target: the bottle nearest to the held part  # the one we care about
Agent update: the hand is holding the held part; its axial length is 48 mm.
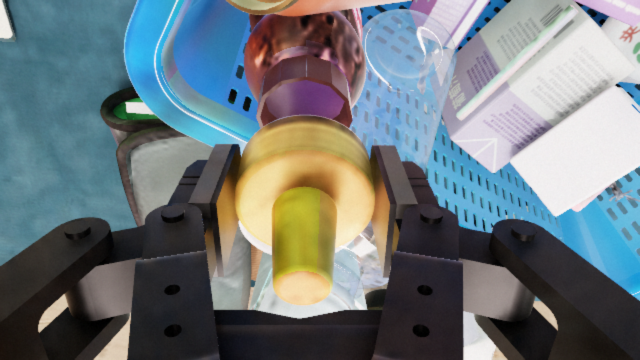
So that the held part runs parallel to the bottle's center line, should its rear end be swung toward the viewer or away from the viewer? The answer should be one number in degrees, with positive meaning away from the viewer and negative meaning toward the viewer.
3
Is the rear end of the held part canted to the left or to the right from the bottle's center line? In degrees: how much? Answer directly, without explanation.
Left, 1°
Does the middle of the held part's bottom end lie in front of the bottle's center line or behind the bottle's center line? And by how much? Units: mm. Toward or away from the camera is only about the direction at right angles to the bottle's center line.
In front, 2 mm
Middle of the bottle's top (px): [304, 118]
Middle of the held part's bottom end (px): [305, 167]
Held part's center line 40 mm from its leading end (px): [303, 264]
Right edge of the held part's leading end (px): [369, 168]
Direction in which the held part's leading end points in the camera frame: [-0.01, -0.64, 0.77]
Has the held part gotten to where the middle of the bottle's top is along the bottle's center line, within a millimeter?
No
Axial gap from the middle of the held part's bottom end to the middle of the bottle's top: 30 mm
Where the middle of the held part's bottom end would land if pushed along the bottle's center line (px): [306, 113]
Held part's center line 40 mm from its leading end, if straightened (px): [304, 270]
